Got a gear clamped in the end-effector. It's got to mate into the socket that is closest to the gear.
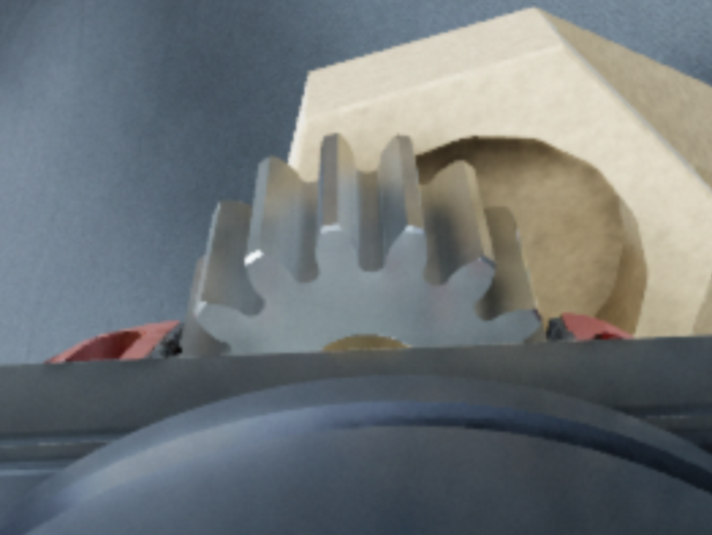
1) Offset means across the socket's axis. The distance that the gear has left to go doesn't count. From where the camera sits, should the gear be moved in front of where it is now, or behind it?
behind
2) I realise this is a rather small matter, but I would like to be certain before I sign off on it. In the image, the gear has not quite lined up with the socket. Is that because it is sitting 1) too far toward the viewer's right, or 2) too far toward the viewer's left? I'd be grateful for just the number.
2
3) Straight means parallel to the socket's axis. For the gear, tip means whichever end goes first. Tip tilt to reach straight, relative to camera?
7° away from the camera.
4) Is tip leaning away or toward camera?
toward
